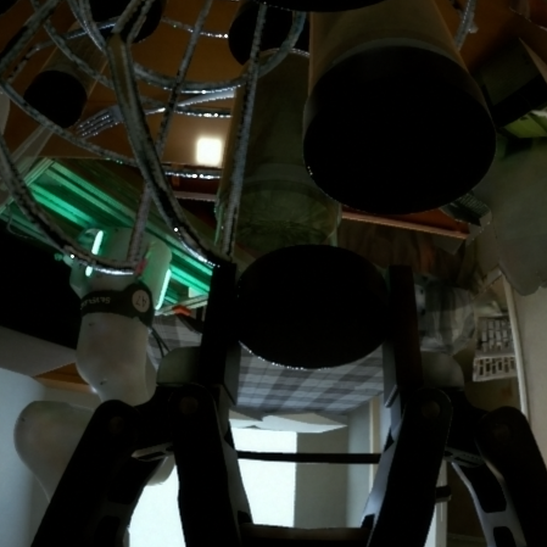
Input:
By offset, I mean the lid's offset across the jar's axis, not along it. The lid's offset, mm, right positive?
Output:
11 mm

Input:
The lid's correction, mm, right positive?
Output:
-11 mm

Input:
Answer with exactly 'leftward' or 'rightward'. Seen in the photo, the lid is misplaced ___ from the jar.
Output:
rightward

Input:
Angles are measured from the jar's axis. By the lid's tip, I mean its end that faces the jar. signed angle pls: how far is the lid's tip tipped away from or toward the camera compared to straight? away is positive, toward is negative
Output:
+13.8°

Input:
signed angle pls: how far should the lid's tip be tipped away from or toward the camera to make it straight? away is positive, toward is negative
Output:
-13.8°

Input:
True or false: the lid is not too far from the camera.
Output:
True

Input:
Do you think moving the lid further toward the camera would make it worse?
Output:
Yes

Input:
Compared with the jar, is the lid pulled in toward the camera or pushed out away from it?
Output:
Pulled in
